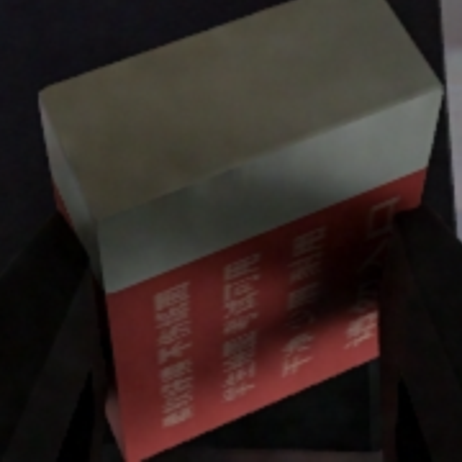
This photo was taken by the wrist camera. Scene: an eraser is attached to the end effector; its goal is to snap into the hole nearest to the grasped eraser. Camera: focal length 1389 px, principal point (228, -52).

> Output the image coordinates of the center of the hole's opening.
(227, 368)

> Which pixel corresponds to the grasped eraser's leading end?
(236, 353)

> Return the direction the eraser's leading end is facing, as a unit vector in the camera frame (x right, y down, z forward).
[0.00, 0.65, 0.76]

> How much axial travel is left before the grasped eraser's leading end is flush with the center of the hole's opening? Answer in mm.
4.1 mm

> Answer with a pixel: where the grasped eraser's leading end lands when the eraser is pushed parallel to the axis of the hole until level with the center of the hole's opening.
(235, 367)

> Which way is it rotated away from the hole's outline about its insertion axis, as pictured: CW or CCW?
CCW

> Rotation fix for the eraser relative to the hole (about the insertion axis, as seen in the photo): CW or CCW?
CW

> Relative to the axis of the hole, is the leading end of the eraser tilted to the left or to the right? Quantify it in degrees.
Right, 1 degree

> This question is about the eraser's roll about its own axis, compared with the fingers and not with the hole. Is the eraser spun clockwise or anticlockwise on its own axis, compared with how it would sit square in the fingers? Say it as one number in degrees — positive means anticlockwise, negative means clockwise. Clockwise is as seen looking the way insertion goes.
26

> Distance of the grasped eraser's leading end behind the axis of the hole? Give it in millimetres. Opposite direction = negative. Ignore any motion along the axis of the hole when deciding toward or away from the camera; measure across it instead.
0.2

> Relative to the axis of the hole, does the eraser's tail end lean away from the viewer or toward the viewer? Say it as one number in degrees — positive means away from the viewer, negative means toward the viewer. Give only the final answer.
7

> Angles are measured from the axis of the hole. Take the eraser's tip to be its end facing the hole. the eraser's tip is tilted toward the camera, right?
yes
